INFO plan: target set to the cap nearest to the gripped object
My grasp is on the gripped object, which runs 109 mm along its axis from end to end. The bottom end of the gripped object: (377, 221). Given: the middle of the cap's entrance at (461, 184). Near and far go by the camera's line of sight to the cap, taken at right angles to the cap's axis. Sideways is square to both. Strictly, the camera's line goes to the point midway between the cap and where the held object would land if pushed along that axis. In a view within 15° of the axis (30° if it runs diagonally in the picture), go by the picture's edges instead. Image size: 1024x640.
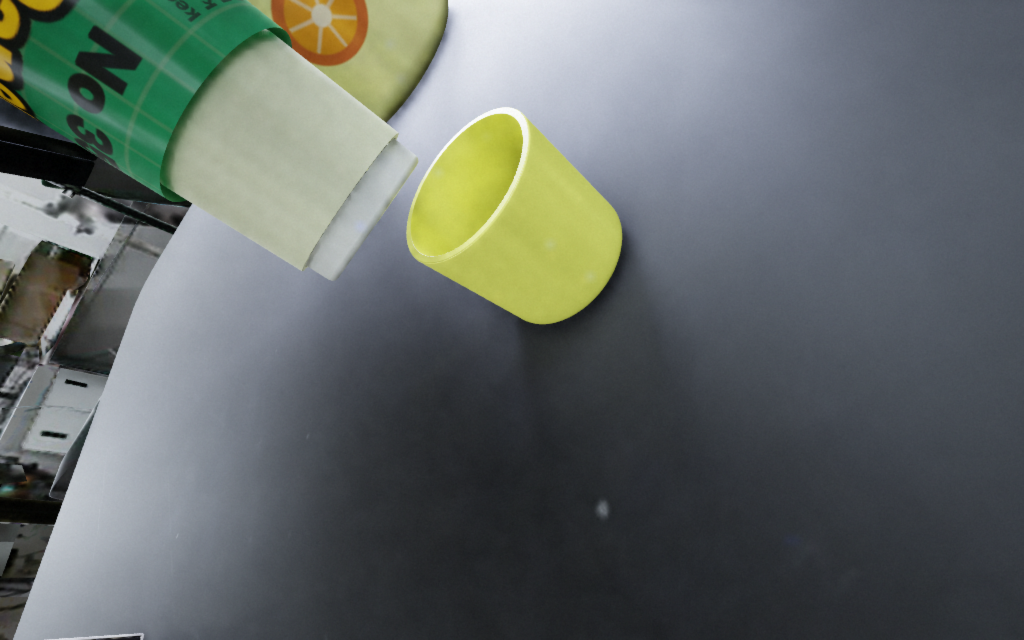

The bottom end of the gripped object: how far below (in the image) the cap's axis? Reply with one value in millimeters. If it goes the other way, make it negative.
13

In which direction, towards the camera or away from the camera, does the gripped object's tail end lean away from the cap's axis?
Away

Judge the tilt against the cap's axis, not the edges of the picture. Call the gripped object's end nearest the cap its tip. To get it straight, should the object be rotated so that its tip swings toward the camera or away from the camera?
Away from the camera

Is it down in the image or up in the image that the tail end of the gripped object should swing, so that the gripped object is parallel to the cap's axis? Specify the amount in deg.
Down, 3 degrees

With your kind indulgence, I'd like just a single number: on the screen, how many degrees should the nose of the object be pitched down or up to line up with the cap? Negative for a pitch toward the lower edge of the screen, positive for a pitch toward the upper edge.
+3°

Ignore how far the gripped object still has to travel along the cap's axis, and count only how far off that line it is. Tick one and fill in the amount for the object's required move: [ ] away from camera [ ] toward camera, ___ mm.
Toward camera, 2 mm

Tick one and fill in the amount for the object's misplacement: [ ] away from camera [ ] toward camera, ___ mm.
Away from camera, 2 mm

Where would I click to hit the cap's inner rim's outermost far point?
(431, 169)

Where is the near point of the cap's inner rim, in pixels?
(500, 203)

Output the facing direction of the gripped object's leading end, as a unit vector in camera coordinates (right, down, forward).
[0.77, 0.54, 0.34]

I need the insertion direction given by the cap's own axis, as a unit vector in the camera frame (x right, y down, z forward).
[0.66, 0.37, 0.66]

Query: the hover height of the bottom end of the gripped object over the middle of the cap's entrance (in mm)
8 mm

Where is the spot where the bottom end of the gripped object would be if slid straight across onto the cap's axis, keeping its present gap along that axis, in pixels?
(423, 155)

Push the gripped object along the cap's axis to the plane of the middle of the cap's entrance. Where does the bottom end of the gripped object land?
(417, 244)

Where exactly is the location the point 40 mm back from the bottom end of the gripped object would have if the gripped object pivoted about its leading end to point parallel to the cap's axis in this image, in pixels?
(65, 35)
